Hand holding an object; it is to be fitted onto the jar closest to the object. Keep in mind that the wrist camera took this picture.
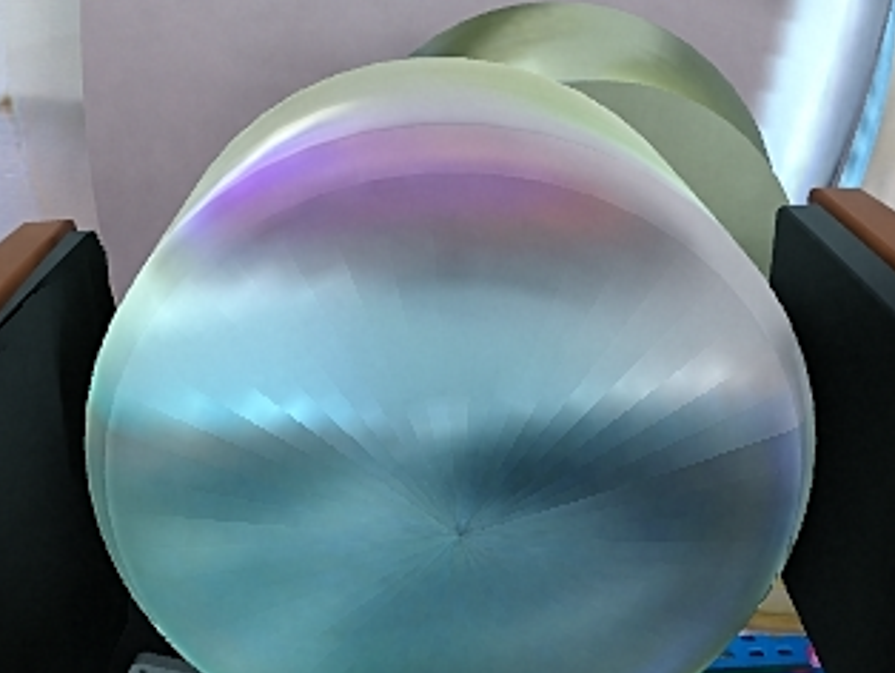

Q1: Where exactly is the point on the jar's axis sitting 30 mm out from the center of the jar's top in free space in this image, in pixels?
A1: (694,404)

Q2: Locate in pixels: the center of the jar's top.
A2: (608,287)

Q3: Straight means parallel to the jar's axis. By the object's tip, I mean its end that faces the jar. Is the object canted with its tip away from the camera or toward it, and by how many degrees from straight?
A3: Tip toward the camera, 9°

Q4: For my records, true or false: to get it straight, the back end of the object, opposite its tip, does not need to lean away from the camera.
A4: True

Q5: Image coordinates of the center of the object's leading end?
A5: (444,361)

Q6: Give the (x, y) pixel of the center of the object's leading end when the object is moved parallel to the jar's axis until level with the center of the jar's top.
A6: (444,326)

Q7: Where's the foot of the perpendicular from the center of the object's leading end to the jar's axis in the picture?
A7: (630,317)

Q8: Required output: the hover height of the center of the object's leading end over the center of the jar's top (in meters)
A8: 0.0102 m
